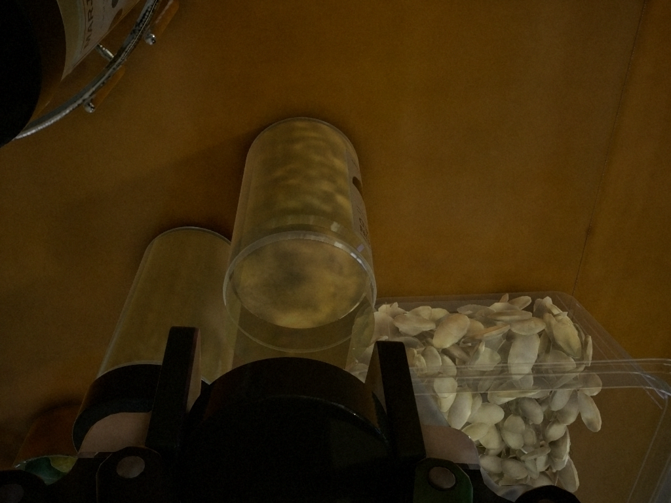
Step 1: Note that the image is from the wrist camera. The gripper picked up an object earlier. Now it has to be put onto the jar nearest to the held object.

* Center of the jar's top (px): [299, 327]
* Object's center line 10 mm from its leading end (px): [287, 475]
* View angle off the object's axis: 43 deg
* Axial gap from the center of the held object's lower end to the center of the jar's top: 33.3 mm
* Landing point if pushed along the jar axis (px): [292, 334]
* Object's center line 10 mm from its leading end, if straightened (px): [286, 480]

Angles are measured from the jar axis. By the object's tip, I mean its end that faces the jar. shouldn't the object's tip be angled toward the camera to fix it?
yes

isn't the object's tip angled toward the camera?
no

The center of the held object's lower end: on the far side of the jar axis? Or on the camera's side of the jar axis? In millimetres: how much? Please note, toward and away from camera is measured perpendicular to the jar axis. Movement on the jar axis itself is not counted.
2.8 mm to the far side

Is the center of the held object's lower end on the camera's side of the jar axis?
No

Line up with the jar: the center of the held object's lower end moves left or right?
Right

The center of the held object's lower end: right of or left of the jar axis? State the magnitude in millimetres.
1.7 mm left

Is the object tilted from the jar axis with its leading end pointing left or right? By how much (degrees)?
1 deg left

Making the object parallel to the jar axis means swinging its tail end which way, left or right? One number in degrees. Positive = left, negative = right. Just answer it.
+1
